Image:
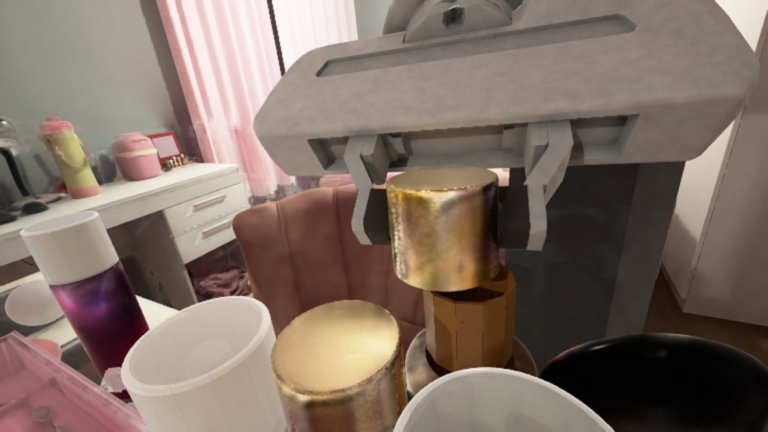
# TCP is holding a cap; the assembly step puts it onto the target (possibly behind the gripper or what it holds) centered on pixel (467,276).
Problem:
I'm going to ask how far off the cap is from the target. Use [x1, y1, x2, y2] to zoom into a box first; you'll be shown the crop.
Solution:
[360, 140, 560, 340]
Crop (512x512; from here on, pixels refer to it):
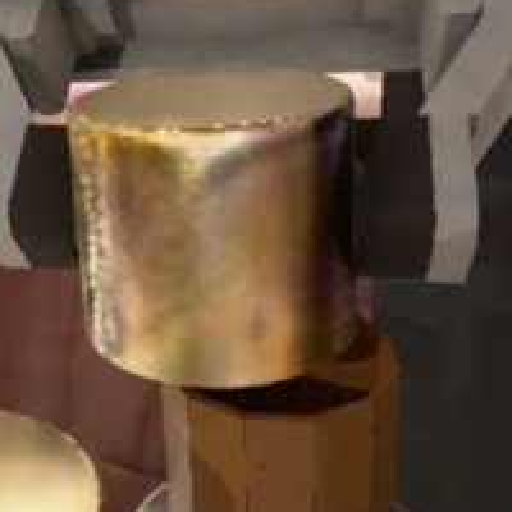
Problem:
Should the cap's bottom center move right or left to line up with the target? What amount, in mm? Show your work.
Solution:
Bottom at [217, 317], target at [275, 349]
Gap along the axis ≈ 3.7 mm
Pushed straight on, it lands at [217, 337]
Its miss has a component of 58.0 px left
Scale that way ≈ 6.8 px/mm
Offset = 58.0 / 6.8 = 8.5 mm
=> Right, 8.5 mm
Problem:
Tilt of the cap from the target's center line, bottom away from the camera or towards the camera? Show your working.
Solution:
If it were straight, the cap would be seen about 59° from end-on
It's seen about 62° from end-on
Its tail end leans 62 - 59 = 3° away from the camera, so its bottom points towards the camera
=> Towards
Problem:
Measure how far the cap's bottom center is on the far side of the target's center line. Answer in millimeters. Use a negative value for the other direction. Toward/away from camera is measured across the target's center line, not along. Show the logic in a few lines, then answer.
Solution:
Bottom at [217, 317], target at [275, 349]
Gap along the axis ≈ 3.7 mm
Pushed straight on, it lands at [217, 337]
Its miss has a component of 10.2 px away from the camera
Scale that way ≈ 3.6 px/mm
Offset = 10.2 / 3.6 = 2.8 mm
=> 2.8
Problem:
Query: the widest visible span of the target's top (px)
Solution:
240 px
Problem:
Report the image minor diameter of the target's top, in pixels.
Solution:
127 px
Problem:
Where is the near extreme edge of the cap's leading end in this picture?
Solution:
[212, 389]
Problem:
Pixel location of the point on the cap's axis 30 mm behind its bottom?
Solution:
[208, 125]
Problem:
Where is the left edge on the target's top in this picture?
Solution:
[159, 346]
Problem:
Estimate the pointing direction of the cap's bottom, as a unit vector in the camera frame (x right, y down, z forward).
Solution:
[0.10, 0.94, 0.32]
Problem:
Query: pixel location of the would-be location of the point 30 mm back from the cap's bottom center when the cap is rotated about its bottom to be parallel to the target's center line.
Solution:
[212, 128]
